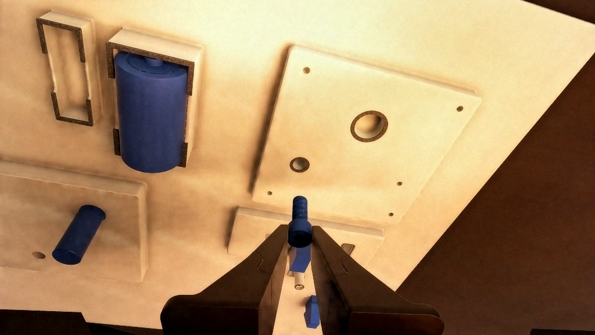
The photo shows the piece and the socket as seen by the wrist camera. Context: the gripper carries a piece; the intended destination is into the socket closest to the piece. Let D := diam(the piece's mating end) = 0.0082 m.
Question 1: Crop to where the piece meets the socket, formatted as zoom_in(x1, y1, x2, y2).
zoom_in(240, 150, 380, 290)
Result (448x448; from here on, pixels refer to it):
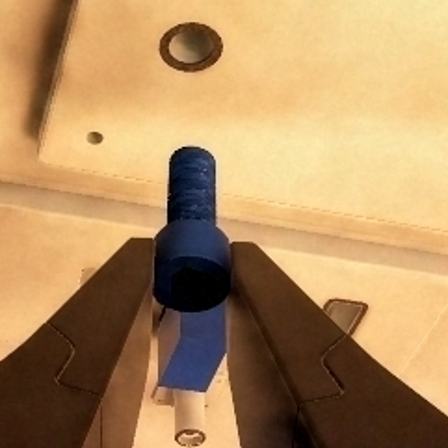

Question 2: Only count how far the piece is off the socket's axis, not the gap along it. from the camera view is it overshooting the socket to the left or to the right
to the left

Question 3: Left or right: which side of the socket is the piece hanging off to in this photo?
left

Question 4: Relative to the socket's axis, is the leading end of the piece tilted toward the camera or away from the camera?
Away

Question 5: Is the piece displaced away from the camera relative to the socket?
No

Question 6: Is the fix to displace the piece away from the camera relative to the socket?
Yes

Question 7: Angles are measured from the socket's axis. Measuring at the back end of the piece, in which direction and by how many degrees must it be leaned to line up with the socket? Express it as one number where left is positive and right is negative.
-3°

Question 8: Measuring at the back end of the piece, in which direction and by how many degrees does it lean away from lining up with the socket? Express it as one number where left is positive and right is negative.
+3°

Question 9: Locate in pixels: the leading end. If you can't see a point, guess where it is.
(192, 162)

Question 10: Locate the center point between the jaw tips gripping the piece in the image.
(199, 256)

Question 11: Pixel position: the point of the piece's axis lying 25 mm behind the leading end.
(189, 270)

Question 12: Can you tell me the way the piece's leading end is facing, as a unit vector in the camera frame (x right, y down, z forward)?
[0.02, -0.59, 0.81]

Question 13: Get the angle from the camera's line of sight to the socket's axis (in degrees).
39°

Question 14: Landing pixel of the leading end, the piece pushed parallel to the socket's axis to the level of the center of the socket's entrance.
(186, 37)

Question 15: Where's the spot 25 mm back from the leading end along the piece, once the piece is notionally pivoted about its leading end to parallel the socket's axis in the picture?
(197, 277)
